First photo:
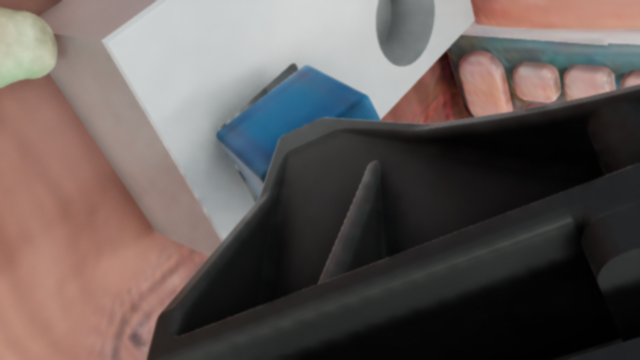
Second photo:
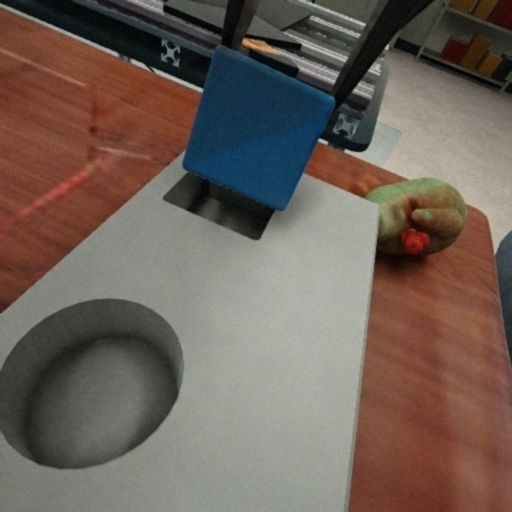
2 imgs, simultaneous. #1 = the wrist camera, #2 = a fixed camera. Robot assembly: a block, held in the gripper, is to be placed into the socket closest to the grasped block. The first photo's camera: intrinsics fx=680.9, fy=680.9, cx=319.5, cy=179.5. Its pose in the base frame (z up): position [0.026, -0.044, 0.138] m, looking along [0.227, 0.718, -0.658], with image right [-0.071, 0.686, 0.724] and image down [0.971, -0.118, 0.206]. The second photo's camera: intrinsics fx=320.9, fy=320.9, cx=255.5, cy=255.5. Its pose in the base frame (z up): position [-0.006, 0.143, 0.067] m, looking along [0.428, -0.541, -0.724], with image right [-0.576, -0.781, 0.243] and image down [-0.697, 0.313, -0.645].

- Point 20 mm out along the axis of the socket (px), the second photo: [242, 136]
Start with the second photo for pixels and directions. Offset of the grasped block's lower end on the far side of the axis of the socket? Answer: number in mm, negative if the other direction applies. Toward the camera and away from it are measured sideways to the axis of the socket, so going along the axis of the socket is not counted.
0.7
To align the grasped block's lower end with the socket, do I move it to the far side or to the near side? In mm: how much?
0.7 mm to the near side
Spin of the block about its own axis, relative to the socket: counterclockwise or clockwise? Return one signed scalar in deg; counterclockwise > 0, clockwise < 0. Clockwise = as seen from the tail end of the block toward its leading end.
6
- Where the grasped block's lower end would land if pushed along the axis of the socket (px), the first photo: [272, 136]
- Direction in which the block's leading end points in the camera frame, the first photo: [-0.47, -0.37, 0.80]
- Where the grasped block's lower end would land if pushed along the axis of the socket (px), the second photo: [237, 193]
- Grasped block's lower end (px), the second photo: [241, 178]
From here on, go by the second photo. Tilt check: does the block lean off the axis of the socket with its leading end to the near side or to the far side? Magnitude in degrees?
18° to the near side
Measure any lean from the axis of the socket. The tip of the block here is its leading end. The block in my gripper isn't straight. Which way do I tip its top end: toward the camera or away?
Toward the camera.
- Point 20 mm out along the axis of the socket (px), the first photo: [331, 153]
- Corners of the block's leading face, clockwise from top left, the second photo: [179, 169], [208, 150], [288, 185], [283, 214]
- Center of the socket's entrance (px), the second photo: [229, 192]
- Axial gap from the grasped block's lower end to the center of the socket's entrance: 5.9 mm
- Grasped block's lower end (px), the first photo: [287, 140]
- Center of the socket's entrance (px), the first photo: [279, 140]
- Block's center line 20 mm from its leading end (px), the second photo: [265, 115]
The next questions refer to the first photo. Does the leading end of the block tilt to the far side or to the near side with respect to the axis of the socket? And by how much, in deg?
15° to the far side
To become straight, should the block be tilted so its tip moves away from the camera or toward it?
It should be tilted so its tip moves toward the camera.
